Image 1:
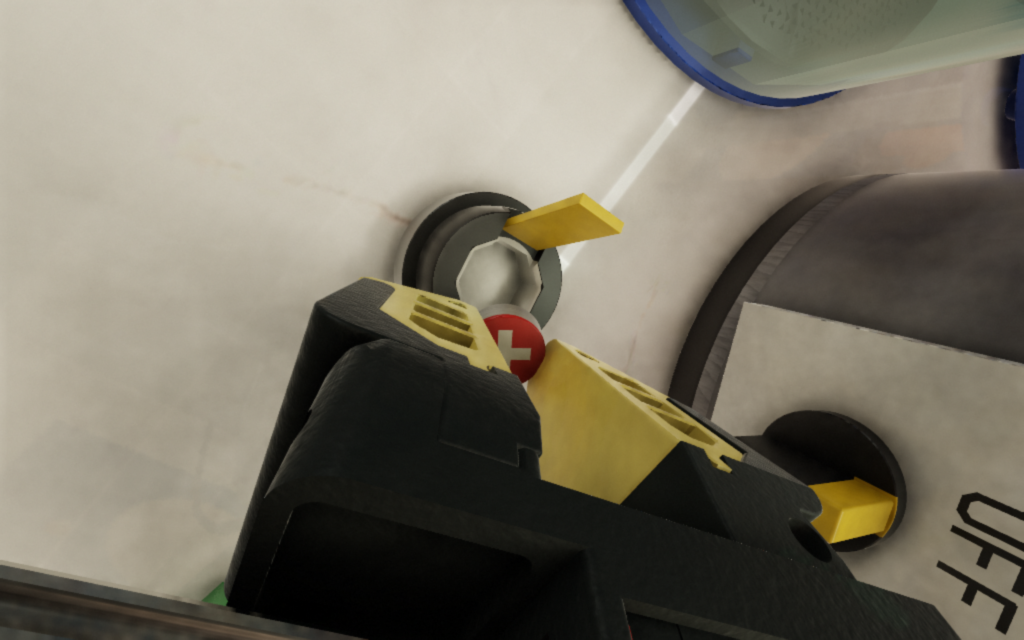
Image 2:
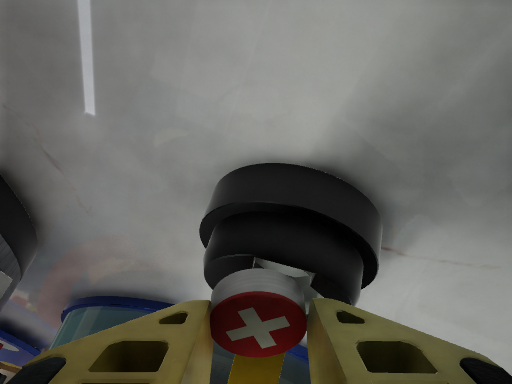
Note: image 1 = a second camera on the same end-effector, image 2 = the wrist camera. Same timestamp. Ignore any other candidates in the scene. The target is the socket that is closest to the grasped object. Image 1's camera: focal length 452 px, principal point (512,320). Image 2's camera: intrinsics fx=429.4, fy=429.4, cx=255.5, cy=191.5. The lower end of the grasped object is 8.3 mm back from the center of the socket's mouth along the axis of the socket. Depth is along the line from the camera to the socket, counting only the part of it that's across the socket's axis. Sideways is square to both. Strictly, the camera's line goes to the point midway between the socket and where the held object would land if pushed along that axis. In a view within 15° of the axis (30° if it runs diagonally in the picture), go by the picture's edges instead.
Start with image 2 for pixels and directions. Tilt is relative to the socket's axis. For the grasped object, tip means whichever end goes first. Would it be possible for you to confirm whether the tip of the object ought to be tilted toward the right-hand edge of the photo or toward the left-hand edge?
It ought to be tilted toward the right-hand edge.

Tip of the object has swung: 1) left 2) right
1

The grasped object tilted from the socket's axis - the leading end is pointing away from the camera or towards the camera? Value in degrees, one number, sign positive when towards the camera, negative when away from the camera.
-20

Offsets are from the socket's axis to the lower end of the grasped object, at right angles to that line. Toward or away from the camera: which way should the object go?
Away from the camera

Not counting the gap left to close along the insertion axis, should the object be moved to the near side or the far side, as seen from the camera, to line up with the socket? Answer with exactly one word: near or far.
far

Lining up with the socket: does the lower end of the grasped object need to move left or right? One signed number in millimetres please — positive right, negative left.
+4.0

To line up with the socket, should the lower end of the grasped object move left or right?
Right
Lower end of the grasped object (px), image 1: (502,339)
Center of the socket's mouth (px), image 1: (498,290)
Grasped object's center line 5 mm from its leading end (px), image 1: (503,348)
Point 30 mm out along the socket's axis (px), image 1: (549,314)
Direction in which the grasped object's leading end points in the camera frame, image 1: [-0.06, -0.44, 0.90]
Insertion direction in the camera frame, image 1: [-0.42, -0.24, 0.88]
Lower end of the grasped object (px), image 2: (257,300)
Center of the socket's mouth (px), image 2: (276,291)
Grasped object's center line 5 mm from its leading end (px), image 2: (257,317)
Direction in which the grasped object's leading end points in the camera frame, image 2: [0.00, -0.57, 0.82]
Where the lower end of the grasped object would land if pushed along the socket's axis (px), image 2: (265,269)
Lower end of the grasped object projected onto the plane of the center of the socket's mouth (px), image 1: (491,331)

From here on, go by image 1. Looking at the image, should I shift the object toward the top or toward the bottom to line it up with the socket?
Shift it toward the top of the image.
